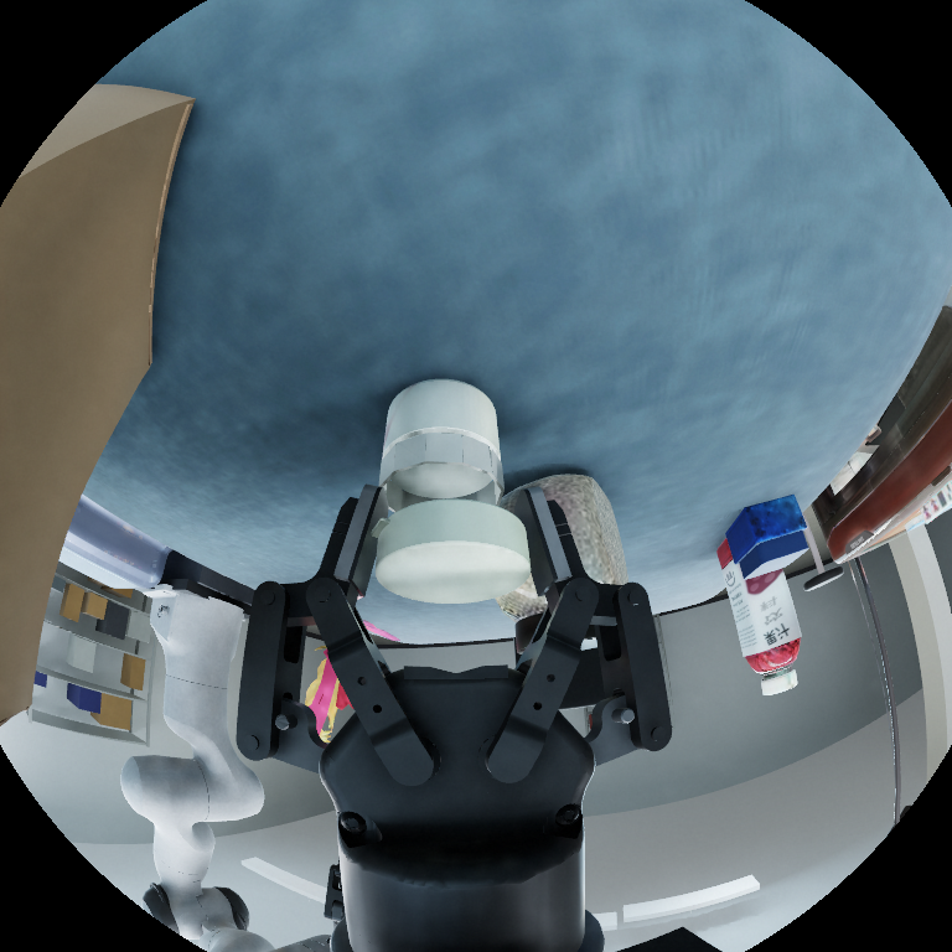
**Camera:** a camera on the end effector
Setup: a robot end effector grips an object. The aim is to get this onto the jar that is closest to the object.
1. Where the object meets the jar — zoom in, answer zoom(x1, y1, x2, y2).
zoom(350, 330, 600, 580)
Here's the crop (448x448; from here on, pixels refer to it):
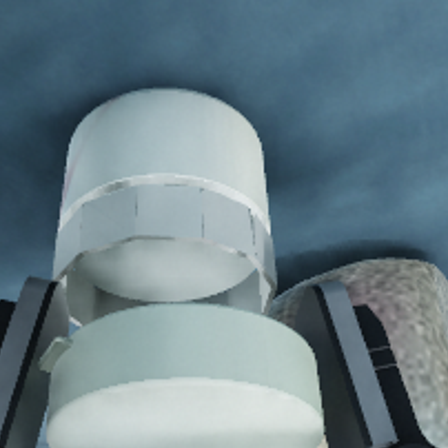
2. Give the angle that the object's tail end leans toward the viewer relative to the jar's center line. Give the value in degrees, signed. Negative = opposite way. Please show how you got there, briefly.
If it were straight, the object would be seen about 67° from end-on
It's seen about 62° from end-on
Its tail end leans 67 - 62 = 5° toward the viewer, so its leading end points away from the viewer
=> 5
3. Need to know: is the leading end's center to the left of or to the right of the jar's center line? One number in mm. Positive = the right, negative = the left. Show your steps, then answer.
Leading end at (183, 375), jar at (164, 300)
Gap along the axis ≈ 22.2 mm
Pushed straight on, it lands at (182, 282)
Its miss has a component of 18.2 px to the right
Scale that way ≈ 4.44 px/mm
Offset = 18.2 / 4.44 = 4.1 mm
=> 4.1
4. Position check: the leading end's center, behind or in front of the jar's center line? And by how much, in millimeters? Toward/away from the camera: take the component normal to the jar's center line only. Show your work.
Leading end at (183, 375), jar at (164, 300)
Gap along the axis ≈ 22.2 mm
Pushed straight on, it lands at (182, 282)
Its miss has a component of 17.6 px toward the viewer
Scale that way ≈ 2.25 px/mm
Offset = 17.6 / 2.25 = 7.8 mm
=> 7.8 mm in front
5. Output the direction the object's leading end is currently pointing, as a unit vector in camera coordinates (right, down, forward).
[-0.05, -0.79, 0.61]
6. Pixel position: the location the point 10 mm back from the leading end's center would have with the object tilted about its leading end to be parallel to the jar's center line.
(184, 421)
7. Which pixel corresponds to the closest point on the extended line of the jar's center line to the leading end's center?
(164, 389)
